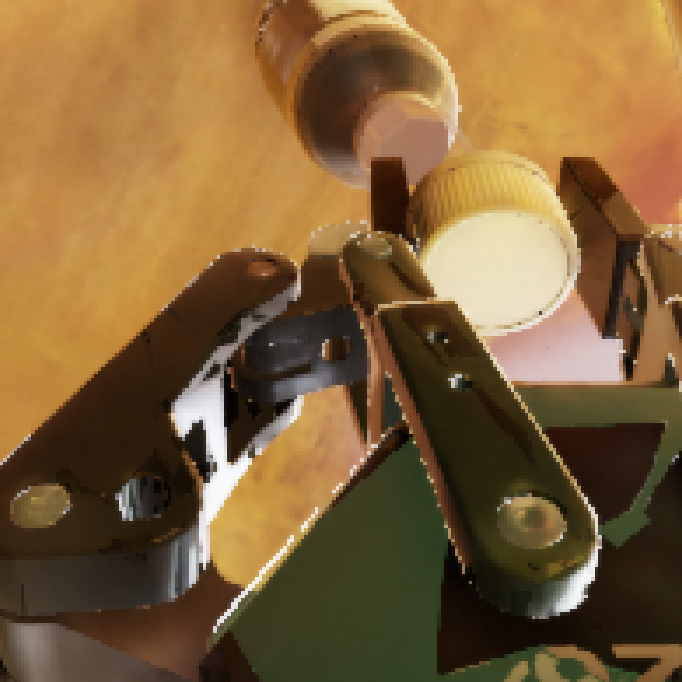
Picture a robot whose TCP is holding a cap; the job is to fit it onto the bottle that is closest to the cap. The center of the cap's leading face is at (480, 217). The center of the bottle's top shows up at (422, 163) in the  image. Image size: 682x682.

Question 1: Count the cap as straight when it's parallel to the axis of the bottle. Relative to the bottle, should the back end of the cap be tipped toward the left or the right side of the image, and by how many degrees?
Toward the right side, 9 degrees
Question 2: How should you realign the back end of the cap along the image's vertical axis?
Tilt it up
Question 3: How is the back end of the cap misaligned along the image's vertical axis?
Tilted down
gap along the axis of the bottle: 35 mm
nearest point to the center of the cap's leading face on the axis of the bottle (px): (465, 214)
